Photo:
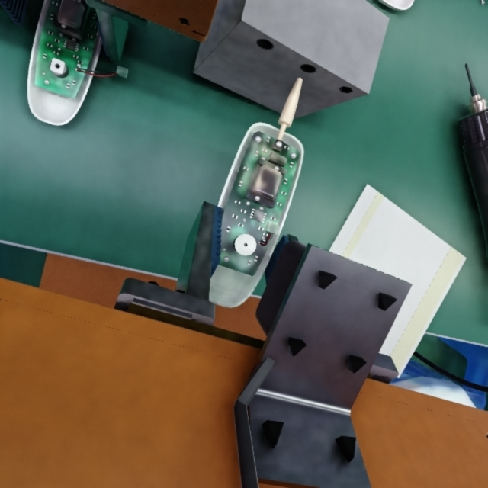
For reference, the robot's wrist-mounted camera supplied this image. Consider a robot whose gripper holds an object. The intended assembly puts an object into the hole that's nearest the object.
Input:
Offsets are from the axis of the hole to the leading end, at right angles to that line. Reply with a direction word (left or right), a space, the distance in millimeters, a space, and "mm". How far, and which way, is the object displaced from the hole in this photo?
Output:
left 2.7 mm
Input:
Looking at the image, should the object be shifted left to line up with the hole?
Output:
No
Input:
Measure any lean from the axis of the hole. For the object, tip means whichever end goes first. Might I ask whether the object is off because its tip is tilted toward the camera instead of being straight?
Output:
No
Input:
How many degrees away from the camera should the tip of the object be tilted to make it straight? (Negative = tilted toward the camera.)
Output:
-5°
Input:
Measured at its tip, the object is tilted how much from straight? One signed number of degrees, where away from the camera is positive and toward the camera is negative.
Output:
+5°
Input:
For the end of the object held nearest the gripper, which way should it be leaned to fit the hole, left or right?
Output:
right
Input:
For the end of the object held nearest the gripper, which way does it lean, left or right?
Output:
left
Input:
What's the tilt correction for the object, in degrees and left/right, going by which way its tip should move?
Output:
4° left
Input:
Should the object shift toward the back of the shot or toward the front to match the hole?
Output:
Toward the back
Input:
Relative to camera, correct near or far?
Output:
Far
